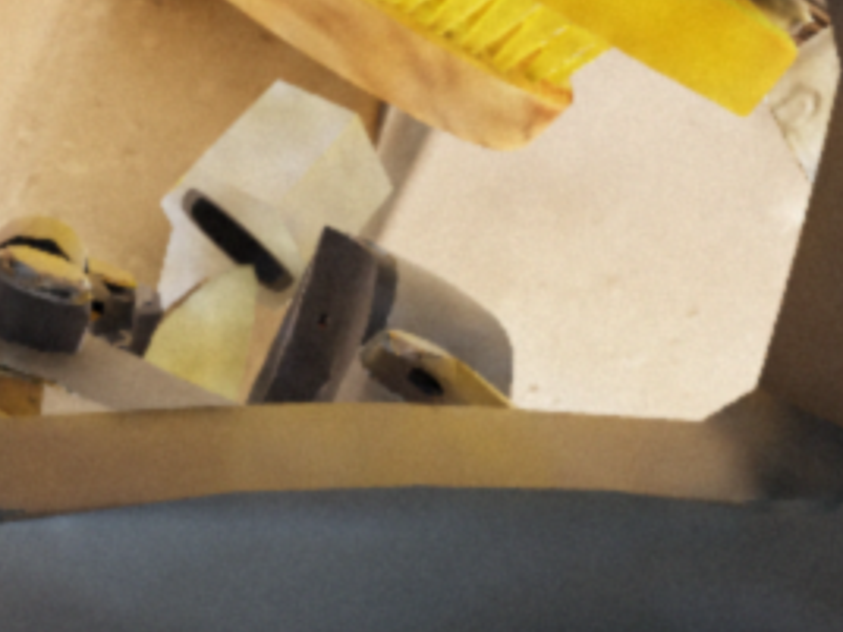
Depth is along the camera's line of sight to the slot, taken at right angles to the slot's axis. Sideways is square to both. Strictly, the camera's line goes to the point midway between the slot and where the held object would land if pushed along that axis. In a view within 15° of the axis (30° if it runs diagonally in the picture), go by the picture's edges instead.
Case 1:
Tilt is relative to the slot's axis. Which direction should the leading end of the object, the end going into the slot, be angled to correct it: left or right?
right
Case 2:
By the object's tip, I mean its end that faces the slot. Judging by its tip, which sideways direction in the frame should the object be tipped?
Right
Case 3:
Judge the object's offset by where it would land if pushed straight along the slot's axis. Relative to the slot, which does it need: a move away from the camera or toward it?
toward
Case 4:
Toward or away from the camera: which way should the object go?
Toward the camera
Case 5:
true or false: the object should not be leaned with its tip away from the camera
false
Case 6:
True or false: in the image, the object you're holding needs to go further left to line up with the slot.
True
